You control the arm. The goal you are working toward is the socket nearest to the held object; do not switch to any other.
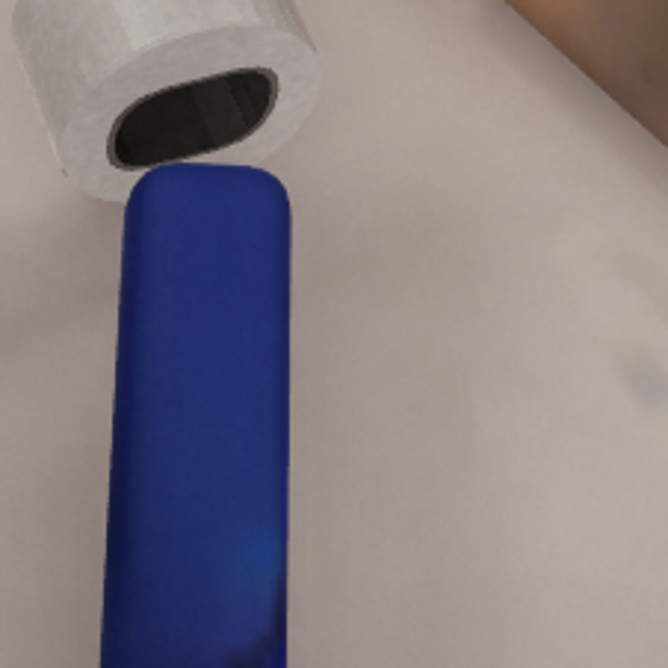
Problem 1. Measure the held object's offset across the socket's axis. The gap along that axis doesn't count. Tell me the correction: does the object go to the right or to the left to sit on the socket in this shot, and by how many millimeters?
To the right, 1 millimeter
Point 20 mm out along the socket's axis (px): [252, 259]
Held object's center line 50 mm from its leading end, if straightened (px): [374, 563]
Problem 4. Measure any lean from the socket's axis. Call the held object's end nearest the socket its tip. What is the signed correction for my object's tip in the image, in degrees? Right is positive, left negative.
-22°
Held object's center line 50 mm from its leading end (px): [195, 596]
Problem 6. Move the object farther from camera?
Yes
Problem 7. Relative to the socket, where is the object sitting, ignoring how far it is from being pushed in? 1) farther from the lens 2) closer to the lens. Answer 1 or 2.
2
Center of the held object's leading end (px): [208, 174]
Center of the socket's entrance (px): [193, 120]
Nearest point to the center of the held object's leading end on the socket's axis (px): [220, 184]
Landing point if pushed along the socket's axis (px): [180, 109]
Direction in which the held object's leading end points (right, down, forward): [0.01, -0.93, 0.36]
